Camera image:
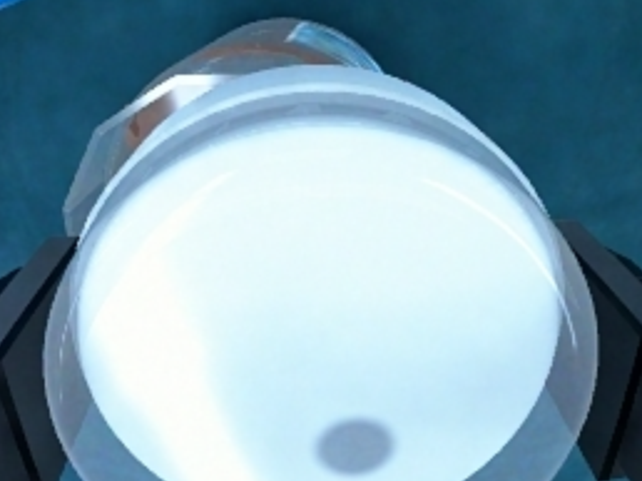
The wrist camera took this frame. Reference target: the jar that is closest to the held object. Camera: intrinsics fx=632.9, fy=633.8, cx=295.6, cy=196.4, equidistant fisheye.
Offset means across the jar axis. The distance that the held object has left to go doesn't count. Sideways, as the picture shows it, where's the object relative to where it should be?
Too far right

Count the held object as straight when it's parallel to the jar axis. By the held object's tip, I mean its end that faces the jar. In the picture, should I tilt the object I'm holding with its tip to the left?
No

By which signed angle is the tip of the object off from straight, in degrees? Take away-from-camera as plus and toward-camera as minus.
+2.3°

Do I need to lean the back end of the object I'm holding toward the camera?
No.
